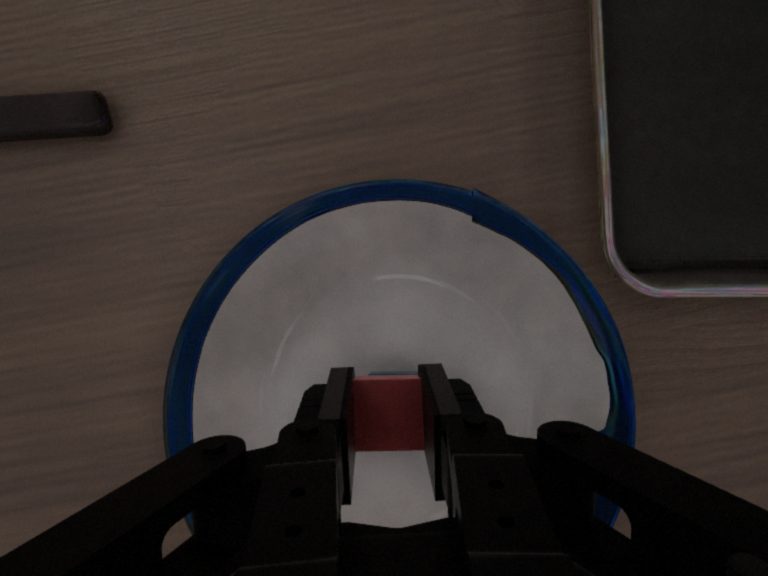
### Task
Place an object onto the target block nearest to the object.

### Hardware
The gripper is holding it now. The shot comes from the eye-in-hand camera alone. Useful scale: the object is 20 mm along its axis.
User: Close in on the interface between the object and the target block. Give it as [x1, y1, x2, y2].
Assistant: [310, 320, 460, 470]
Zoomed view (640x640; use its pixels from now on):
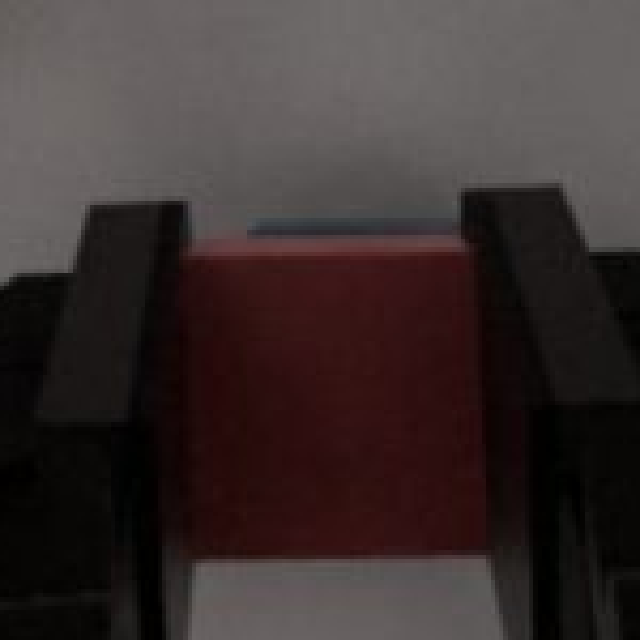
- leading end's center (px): (331, 368)
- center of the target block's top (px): (379, 366)
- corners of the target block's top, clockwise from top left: (245, 230), (511, 229), (515, 504), (245, 504)
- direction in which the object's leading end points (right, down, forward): [0.00, 0.11, 0.99]
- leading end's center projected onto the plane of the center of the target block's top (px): (331, 365)
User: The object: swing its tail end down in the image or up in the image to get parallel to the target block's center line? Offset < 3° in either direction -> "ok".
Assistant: ok
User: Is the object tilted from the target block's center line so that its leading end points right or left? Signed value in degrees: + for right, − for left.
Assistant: -1
